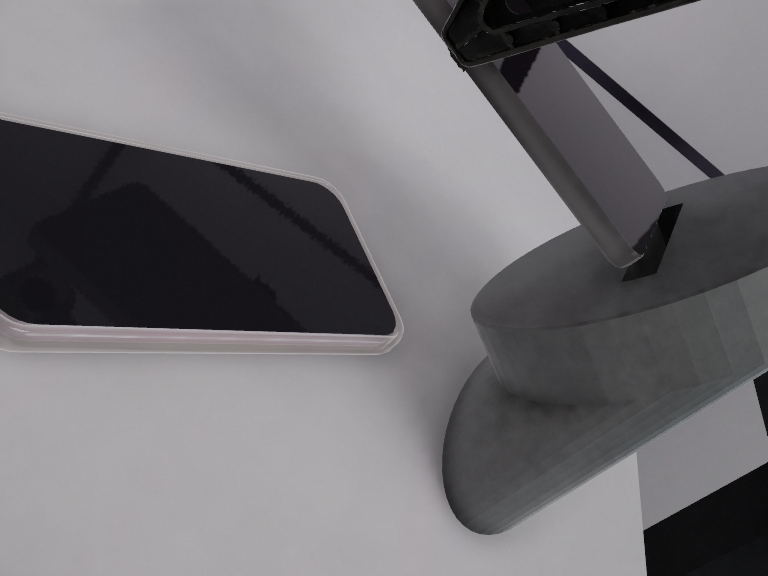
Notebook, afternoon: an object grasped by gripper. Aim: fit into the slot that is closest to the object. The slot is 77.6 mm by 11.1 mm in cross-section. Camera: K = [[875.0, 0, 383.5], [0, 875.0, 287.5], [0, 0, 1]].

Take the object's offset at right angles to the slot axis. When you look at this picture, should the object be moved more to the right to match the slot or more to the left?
right
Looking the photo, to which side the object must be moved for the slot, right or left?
Right
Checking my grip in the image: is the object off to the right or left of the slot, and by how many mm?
Left, 1.9 mm
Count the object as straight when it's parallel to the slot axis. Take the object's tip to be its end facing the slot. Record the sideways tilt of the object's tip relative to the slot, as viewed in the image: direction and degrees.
Right, 16°
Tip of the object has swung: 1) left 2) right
2
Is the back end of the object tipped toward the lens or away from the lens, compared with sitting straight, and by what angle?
Away from the lens, 3°
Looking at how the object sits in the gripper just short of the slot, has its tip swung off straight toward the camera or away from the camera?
Its tip has swung 3° toward the camera.
